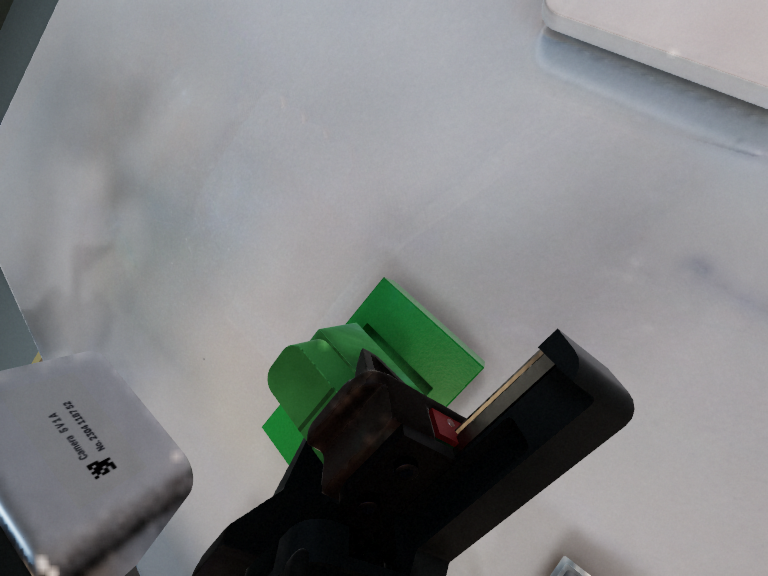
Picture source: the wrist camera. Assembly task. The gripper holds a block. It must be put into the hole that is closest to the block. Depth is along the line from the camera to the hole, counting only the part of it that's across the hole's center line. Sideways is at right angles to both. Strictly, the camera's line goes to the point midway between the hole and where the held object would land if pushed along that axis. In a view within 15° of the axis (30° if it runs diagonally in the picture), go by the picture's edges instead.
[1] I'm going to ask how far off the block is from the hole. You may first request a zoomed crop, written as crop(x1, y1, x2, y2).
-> crop(270, 250, 490, 470)
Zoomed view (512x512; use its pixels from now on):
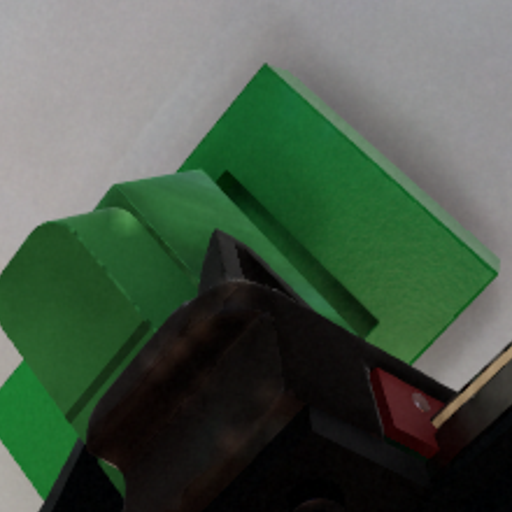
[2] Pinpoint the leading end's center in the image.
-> (244, 292)
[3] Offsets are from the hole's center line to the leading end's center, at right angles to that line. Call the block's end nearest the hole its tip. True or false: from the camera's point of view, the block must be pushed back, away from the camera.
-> True
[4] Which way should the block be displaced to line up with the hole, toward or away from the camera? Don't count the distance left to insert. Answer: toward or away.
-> away
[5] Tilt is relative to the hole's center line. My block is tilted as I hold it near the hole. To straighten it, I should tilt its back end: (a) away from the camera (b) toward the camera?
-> b
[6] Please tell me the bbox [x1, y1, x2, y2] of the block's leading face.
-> [137, 167, 369, 427]
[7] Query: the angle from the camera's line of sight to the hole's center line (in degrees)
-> 23°
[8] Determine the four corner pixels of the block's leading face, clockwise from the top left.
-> (200, 167), (369, 346), (291, 427), (137, 247)
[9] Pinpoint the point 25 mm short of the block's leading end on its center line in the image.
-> (195, 321)
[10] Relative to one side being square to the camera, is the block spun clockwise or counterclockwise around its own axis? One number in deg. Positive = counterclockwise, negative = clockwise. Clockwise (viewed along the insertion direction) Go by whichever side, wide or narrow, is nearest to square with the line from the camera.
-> 16
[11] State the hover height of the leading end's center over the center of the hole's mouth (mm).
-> 26 mm
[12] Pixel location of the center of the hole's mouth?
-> (265, 280)
